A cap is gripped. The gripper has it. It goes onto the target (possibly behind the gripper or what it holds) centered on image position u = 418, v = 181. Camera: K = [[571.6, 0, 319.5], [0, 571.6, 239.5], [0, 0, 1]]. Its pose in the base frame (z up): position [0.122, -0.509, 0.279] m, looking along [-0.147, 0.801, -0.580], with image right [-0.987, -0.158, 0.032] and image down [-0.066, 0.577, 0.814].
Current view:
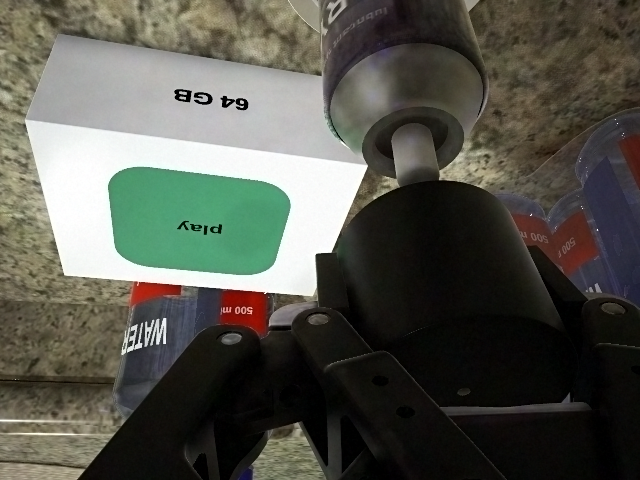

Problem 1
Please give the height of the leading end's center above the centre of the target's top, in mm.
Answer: 14.4

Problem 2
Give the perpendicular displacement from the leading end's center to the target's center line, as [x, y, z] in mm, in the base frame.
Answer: [4.3, -14.3, 0.0]

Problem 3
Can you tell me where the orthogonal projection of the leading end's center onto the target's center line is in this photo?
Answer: (426, 222)

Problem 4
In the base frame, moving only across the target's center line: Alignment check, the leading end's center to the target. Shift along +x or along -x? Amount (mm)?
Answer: 4.3 mm +x

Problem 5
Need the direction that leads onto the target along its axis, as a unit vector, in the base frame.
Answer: [0.00, 0.00, -1.00]

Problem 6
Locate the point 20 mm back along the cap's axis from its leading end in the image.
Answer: (439, 305)

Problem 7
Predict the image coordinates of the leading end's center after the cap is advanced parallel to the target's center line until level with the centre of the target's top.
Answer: (418, 213)

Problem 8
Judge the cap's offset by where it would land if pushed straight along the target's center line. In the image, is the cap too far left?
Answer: Yes

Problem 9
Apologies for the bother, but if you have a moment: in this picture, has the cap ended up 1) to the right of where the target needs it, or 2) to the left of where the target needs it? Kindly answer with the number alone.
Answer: 2

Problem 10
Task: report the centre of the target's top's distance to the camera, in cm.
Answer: 16.4 cm

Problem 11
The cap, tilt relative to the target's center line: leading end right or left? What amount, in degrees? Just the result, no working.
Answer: 4° left

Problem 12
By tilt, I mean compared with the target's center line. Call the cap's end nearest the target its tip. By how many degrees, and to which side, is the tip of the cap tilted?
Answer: 4° to the left

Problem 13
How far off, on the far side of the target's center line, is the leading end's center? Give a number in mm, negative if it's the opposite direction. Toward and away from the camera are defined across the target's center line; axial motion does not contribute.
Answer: 14.8

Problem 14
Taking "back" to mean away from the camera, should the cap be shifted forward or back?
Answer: forward

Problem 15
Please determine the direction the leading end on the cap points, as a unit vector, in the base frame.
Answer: [-0.02, 0.23, -0.97]

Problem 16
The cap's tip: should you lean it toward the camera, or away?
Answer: toward

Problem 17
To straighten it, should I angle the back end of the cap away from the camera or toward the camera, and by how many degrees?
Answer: Away from the camera, 13 degrees

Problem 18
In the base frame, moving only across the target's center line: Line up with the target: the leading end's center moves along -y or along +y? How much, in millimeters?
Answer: 14.3 mm -y

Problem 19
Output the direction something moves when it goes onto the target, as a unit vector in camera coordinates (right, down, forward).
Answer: [-0.03, -0.81, 0.58]

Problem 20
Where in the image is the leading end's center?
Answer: (425, 253)

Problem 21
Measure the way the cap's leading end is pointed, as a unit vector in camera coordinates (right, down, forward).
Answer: [-0.05, -0.66, 0.75]

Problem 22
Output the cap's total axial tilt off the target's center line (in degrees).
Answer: 13
